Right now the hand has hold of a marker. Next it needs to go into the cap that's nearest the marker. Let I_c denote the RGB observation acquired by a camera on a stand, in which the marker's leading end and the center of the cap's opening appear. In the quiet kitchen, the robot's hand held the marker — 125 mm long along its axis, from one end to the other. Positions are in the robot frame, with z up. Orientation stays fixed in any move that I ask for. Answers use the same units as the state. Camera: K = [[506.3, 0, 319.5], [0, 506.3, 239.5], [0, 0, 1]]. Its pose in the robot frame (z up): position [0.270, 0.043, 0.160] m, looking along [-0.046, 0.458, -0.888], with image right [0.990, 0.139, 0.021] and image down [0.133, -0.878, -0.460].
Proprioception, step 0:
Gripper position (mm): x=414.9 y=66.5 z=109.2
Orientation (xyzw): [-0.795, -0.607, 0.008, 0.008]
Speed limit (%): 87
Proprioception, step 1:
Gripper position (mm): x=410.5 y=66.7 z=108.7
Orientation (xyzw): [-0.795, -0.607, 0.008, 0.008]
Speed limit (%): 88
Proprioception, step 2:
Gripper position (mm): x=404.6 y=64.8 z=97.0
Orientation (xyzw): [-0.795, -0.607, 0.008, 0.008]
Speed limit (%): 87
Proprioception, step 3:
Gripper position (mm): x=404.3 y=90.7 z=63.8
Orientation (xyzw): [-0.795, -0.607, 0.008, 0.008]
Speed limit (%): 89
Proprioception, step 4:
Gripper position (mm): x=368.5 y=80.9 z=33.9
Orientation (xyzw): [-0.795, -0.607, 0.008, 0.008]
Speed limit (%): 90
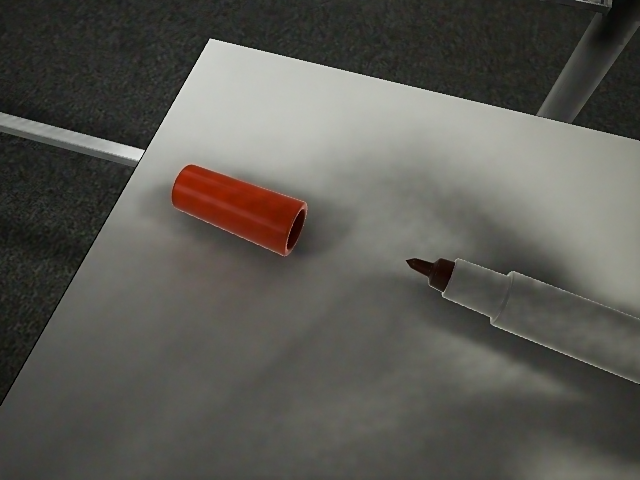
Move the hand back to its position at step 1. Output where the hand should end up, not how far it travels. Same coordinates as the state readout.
x=410.5 y=66.7 z=108.7

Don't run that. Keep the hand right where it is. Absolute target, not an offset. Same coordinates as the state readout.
x=368.5 y=80.9 z=33.9

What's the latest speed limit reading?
90%
